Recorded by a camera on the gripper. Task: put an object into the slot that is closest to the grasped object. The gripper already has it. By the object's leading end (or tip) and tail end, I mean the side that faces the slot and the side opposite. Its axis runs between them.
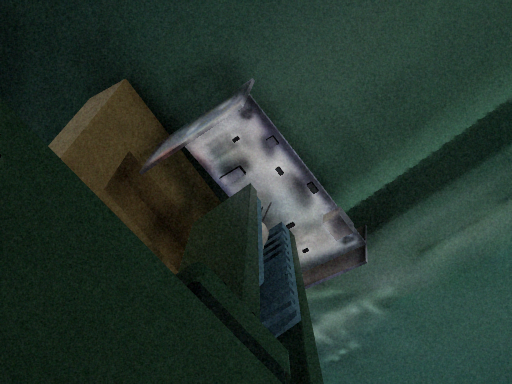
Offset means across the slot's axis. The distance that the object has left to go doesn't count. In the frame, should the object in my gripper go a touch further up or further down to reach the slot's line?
down
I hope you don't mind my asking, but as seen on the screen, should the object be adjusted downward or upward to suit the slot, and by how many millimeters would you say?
Downward, 1 mm
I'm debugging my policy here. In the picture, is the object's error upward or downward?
Upward
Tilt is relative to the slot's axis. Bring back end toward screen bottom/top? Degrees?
Toward screen bottom, 8.4°
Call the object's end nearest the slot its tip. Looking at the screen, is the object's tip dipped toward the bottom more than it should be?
Yes
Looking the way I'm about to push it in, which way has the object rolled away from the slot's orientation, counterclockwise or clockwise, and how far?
Clockwise, 3.9°.
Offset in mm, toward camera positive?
-5 mm
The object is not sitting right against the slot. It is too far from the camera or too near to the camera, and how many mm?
Too far from the camera, by 5 mm.
